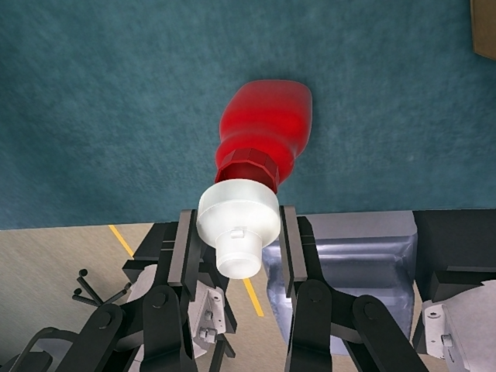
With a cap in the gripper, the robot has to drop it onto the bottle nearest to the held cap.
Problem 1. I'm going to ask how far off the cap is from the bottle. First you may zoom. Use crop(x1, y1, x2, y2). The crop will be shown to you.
crop(110, 90, 320, 300)
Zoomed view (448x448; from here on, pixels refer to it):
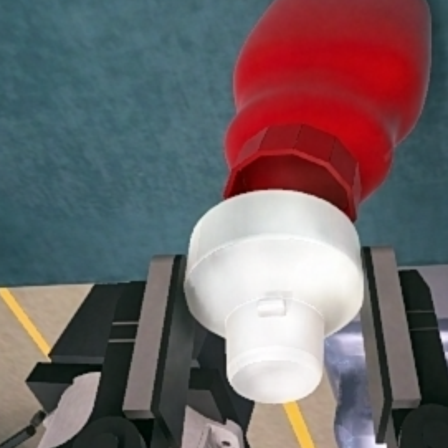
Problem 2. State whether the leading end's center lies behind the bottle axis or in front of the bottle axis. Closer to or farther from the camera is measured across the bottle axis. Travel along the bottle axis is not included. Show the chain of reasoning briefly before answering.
Leading end at (275, 250), bottle at (289, 206)
Gap along the axis ≈ 14.2 mm
Pushed straight on, it lands at (286, 215)
Its miss has a component of 8.8 px away from the viewer
Scale that way ≈ 2.94 px/mm
Offset = 8.8 / 2.94 = 3.0 mm
Final answer: Behind
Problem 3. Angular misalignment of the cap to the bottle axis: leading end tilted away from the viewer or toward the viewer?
Toward
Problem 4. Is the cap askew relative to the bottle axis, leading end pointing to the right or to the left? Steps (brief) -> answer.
Leading end at (275, 250)
30 mm back along its center line: (274, 358)
If it were straight, that would be at (243, 345)
The difference has a component of 34.0 px to the right
At about 4.83 px/mm, that's 34.0 / 4.83 = 7.0 mm
Its tail end leans asin(7.0 / 30) = 13° that way, so its leading end points to the left
Final answer: Left
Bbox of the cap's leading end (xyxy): [190, 188, 359, 300]
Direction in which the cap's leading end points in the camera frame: [-0.02, -0.70, 0.72]
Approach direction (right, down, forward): [0.19, -0.59, 0.78]
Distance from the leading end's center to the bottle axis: 3.0 mm
